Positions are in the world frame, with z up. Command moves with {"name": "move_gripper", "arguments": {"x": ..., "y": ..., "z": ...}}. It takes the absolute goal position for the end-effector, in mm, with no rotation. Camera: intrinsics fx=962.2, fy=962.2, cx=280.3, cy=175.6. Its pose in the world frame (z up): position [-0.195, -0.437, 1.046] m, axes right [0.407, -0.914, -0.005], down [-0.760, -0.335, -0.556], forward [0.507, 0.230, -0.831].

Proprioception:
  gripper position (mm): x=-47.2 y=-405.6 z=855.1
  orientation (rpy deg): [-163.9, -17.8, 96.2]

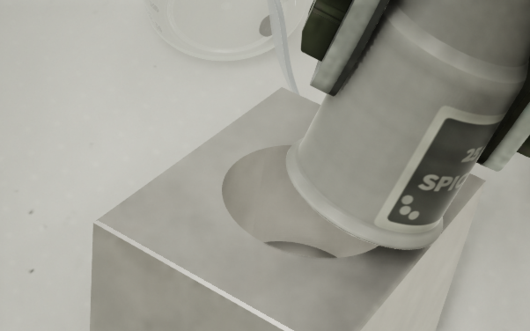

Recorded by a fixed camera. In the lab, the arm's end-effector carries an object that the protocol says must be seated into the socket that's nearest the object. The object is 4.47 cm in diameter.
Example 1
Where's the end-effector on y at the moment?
-405.6
